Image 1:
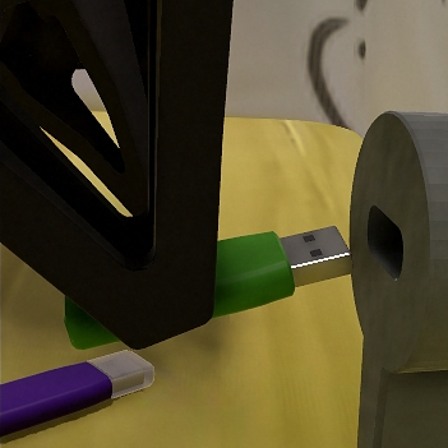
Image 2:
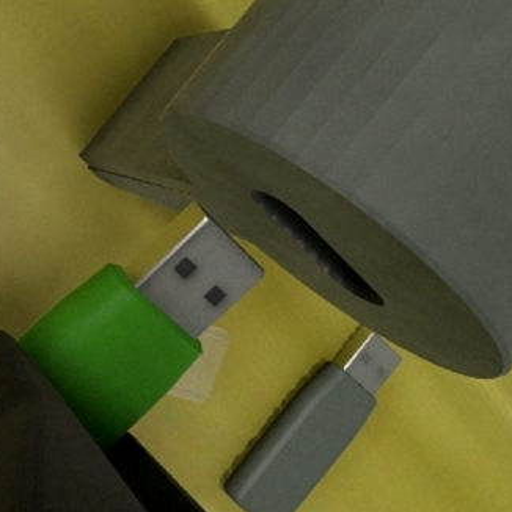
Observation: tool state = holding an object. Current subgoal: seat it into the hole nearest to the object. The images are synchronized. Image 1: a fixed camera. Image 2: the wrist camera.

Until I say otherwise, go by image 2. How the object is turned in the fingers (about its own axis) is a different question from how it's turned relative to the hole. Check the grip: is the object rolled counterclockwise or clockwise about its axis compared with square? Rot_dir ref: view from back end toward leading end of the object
Clockwise
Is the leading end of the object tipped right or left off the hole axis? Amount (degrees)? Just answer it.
Right, 8 degrees
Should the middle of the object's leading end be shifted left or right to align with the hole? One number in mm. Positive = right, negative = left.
8.4
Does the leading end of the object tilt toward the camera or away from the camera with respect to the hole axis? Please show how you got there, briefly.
If it were straight, the object would be seen about 80° from end-on
It's seen about 91° from end-on
Its back end leans 91 - 80 = 11° away from the camera, so its leading end points toward the camera
So: Toward
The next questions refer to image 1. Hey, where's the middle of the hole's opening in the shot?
(384, 241)
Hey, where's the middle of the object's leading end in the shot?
(345, 248)
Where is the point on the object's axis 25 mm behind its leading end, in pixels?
(212, 279)
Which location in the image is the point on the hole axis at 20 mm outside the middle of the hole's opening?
(275, 243)
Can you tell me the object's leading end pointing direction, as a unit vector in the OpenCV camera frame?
[0.95, -0.21, 0.25]
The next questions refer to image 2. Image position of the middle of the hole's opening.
(317, 249)
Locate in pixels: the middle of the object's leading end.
(231, 236)
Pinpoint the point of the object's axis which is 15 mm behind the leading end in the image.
(137, 324)
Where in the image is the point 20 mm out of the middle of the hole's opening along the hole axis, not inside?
(207, 384)
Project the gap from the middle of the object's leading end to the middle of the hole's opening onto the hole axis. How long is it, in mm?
5.1 mm
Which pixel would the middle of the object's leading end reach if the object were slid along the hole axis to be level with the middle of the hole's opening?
(259, 203)
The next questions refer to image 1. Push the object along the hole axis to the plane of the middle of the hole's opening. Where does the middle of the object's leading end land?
(370, 248)
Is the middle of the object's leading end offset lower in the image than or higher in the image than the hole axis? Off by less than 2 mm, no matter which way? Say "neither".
neither
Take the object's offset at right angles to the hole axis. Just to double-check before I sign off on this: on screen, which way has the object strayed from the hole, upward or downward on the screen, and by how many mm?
Downward, 1.2 mm
